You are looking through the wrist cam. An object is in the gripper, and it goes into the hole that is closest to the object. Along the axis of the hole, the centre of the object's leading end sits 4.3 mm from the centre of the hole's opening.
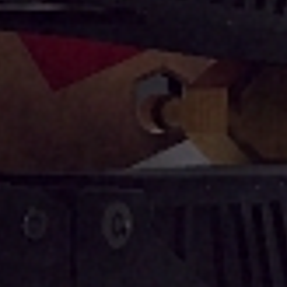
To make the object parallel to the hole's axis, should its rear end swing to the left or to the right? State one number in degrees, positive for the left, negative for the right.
26

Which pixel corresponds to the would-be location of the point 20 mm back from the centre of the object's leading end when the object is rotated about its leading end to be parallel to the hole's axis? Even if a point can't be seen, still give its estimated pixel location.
[150, 117]

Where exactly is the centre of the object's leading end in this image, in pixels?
[144, 113]

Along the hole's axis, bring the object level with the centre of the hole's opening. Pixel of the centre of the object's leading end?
[142, 112]

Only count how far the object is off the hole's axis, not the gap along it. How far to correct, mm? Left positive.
-2.9 mm

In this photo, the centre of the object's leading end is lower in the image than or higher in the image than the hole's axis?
Lower

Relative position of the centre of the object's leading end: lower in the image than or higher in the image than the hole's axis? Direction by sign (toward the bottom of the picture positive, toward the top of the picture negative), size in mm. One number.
2.2

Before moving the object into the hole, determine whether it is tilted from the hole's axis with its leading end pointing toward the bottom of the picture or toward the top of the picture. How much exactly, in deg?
1° down

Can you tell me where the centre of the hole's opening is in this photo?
[162, 98]
